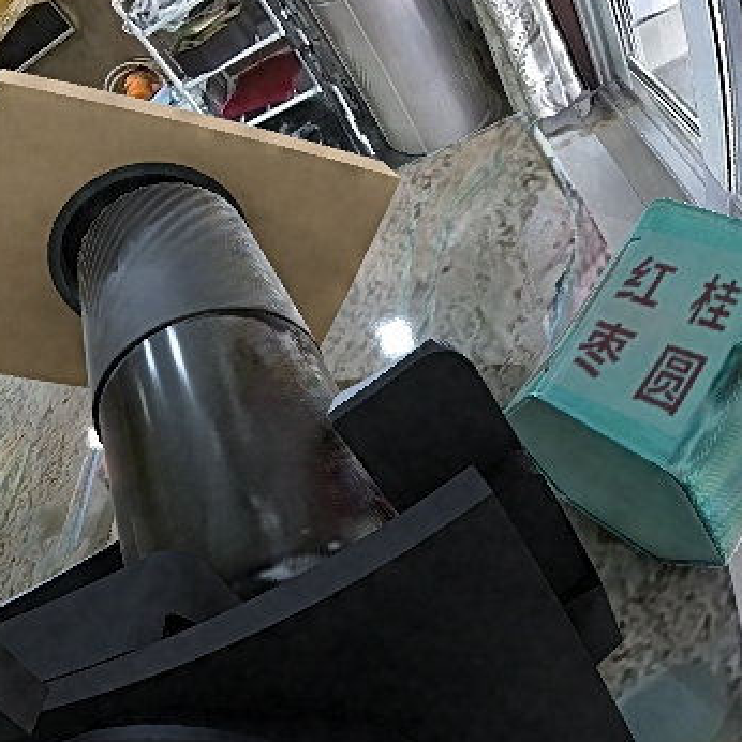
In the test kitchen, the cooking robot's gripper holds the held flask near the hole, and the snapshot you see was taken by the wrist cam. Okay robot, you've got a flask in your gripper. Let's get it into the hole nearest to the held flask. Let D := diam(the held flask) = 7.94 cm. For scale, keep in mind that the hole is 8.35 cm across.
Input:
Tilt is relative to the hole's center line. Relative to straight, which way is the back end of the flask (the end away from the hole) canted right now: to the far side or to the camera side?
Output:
Camera side
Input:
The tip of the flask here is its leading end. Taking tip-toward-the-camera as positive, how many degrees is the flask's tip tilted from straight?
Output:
-2.5 degrees
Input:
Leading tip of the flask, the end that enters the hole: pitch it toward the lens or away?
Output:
Toward the lens
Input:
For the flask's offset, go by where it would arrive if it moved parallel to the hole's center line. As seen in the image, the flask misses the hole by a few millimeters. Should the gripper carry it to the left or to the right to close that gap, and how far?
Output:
To the left, 6.5 mm
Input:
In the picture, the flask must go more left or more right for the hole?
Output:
More left
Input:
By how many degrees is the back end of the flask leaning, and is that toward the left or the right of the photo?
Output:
2.8°, toward the right.
